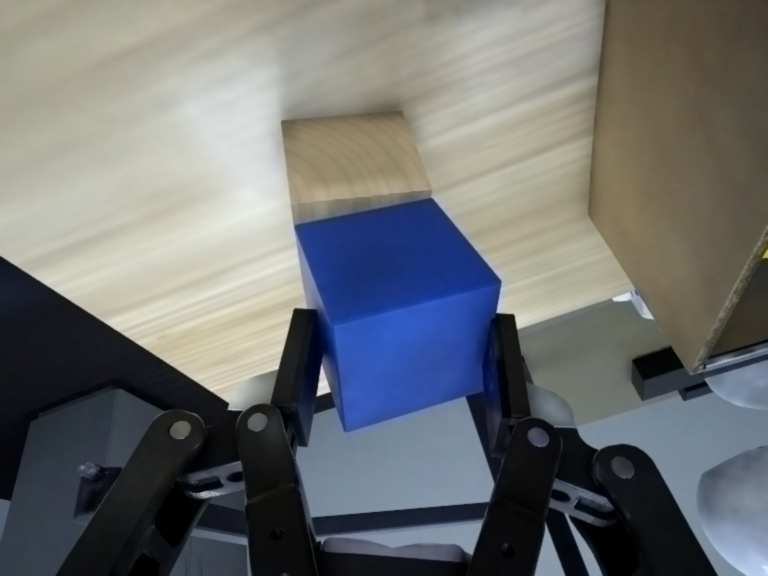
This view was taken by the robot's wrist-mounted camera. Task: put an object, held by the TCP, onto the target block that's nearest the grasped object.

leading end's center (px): [368, 267]
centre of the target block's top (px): [363, 245]
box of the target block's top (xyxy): [289, 188, 433, 294]
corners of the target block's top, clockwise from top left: [289, 203], [433, 188], [420, 278], [303, 294]
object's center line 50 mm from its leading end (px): [417, 360]
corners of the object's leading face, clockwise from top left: [292, 223], [432, 195], [427, 301], [310, 330]
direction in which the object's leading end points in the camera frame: [-0.33, -0.61, 0.72]
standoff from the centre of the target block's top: 10.9 mm
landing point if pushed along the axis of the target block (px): [363, 246]

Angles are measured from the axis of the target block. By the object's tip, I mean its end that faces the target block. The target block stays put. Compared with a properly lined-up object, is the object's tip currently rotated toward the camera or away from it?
The tip is rotated 10° away from the camera.

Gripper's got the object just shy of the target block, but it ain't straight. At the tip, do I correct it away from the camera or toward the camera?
Toward

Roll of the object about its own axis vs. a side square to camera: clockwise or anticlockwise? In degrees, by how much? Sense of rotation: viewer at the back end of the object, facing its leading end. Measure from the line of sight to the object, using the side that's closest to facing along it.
clockwise, 19°

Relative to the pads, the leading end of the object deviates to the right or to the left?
left

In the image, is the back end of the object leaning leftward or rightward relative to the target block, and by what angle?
Rightward, 10°
